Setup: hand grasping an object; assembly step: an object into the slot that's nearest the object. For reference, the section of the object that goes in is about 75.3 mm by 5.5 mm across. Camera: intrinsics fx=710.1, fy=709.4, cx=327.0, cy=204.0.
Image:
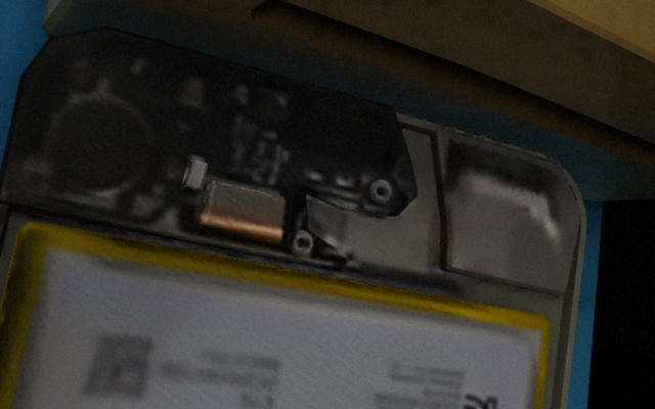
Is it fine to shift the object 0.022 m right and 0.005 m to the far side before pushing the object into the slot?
No. Twist the object 10° clockwise, as seen from its rear end. Then make that move, and push it straight in.
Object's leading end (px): (353, 99)
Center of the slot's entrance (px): (531, 108)
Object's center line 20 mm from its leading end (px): (326, 255)
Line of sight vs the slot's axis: 73°
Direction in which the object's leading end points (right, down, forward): [0.17, -0.97, 0.14]
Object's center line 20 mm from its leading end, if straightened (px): (329, 255)
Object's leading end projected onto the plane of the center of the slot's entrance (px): (357, 77)
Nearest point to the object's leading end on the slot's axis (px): (528, 130)
